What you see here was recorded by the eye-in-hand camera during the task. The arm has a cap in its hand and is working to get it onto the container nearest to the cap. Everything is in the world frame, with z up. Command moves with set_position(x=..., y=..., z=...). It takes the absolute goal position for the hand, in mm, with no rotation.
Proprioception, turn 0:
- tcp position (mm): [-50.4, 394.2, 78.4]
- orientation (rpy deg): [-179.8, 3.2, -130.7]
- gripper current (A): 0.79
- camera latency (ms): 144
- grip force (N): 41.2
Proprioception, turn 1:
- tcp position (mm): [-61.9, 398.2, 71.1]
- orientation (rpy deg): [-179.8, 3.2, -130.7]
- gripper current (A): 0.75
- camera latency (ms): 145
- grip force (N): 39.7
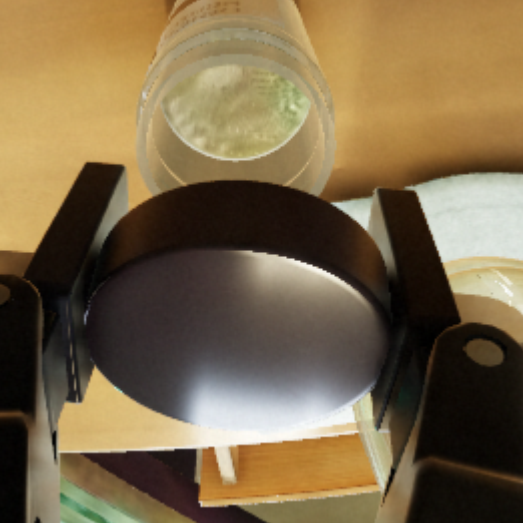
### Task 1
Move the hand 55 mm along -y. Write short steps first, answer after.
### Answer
Now at [-61.9, 398.2, 71.1]
Move by [0.0, -55.0, 0.0]
x: -61.9 + 0.0 = -61.9
y: 398.2 - 55.0 = 343.2
z: 71.1 + 0.0 = 71.1
Final answer: set_position(x=-61.9, y=343.2, z=71.1)

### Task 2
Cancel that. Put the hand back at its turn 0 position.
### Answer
set_position(x=-50.4, y=394.2, z=78.4)
